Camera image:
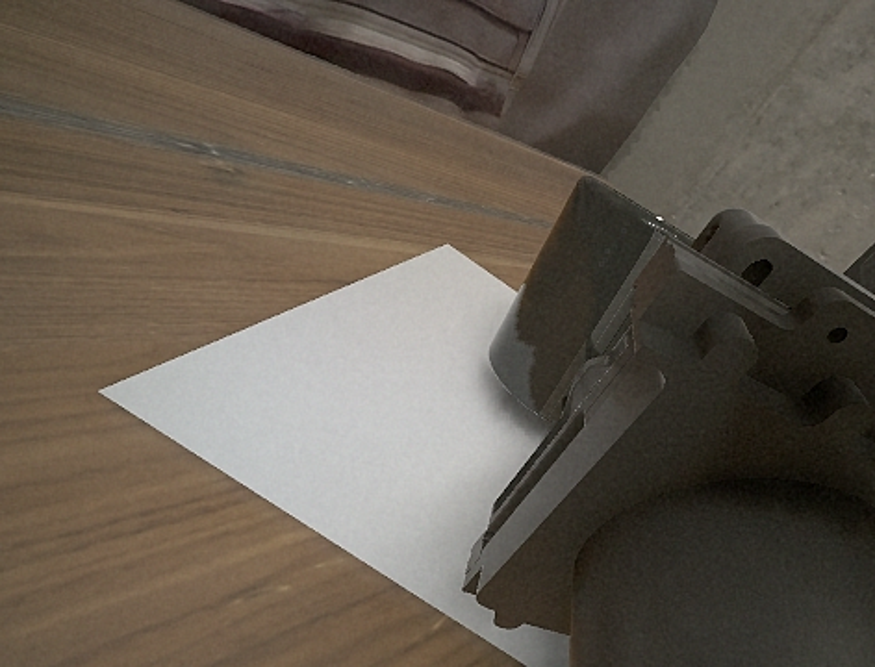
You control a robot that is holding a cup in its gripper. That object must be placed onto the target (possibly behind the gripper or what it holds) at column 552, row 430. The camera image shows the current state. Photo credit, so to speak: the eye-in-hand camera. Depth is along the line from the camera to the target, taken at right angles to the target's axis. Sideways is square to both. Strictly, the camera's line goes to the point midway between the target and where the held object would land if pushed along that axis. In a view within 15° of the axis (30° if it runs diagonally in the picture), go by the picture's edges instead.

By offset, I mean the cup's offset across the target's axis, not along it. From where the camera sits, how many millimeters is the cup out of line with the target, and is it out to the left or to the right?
12.5 mm, to the left
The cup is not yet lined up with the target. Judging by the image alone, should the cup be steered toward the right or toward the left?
Toward the right
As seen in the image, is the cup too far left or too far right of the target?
Too far left
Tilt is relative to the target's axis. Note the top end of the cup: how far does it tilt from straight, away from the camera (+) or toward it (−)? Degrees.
9.4°
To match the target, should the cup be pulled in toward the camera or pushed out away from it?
Pulled in
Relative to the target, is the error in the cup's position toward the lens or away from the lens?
Away from the lens
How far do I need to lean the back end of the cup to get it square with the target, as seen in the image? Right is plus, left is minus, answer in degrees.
5.0°
